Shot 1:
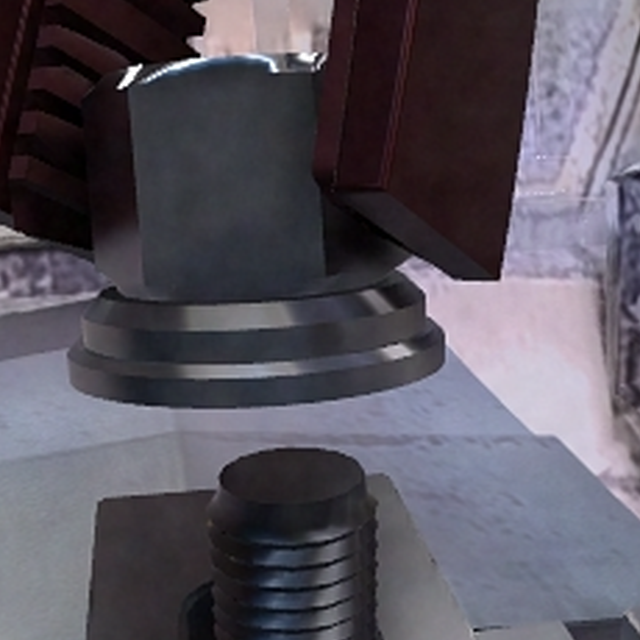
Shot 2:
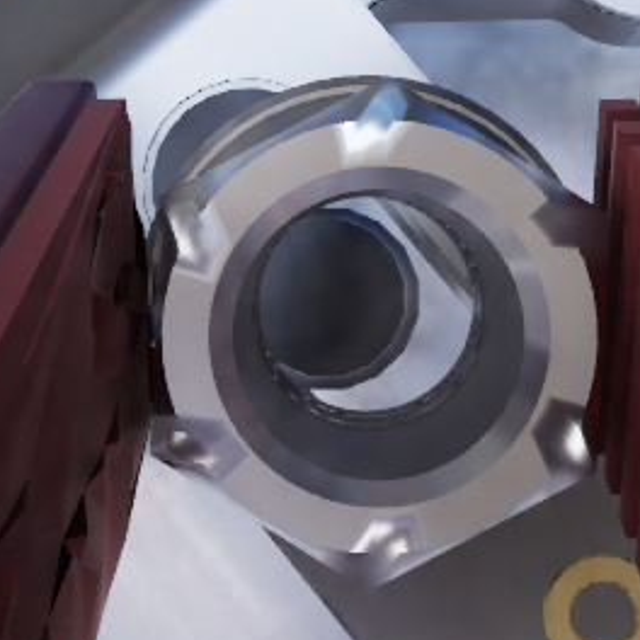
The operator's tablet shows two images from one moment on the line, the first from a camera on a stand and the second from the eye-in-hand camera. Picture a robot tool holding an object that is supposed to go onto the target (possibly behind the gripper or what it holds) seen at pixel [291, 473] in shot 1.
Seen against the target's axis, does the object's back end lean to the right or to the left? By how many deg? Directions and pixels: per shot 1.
0°
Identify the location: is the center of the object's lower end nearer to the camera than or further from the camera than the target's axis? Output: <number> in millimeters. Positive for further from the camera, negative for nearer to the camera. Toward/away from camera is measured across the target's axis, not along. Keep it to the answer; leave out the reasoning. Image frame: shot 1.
2.5
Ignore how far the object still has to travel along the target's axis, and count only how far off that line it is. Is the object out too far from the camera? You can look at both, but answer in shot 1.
Yes
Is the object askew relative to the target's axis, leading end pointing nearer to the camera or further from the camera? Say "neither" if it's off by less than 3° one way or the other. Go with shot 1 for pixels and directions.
nearer
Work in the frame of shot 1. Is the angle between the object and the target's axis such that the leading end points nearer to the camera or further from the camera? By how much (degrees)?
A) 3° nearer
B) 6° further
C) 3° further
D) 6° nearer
D
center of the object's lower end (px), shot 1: (257, 363)
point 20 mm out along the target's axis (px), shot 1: (279, 242)
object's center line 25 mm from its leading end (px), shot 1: (236, 66)
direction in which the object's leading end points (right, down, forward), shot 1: [0.09, 0.98, 0.17]
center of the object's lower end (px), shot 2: (365, 304)
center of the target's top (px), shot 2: (325, 297)
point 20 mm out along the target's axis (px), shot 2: (305, 288)
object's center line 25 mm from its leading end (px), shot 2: (379, 337)
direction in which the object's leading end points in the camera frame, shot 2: [0.00, -0.02, 1.00]
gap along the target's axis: 9.2 mm
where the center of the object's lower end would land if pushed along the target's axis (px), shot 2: (369, 306)
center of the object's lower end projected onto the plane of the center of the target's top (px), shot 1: (262, 463)
